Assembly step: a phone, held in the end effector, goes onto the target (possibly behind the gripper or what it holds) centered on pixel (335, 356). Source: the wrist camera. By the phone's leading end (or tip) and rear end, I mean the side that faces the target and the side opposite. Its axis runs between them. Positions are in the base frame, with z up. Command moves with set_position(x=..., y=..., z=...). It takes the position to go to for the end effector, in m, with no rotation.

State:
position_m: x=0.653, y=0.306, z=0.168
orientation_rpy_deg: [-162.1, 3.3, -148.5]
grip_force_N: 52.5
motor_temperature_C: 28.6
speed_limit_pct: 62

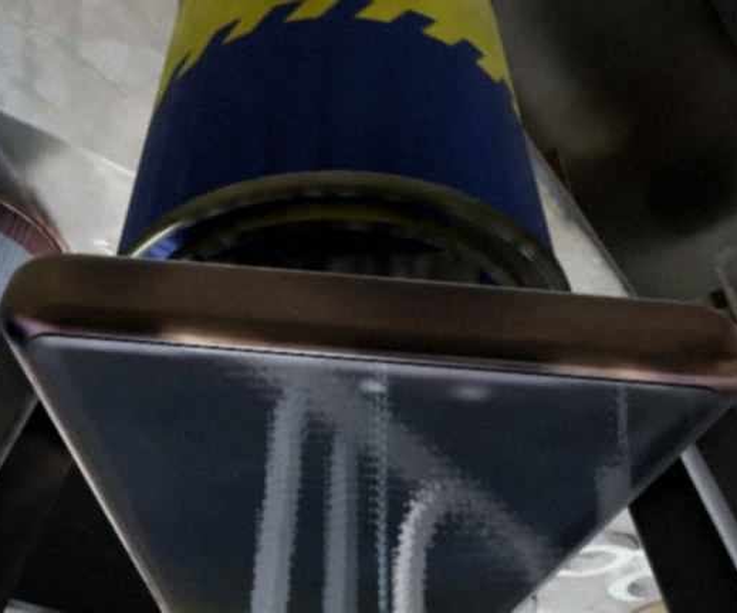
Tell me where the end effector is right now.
x=0.653, y=0.306, z=0.168
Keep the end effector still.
set_position(x=0.653, y=0.306, z=0.168)
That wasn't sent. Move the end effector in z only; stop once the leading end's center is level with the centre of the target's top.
set_position(x=0.653, y=0.306, z=0.125)
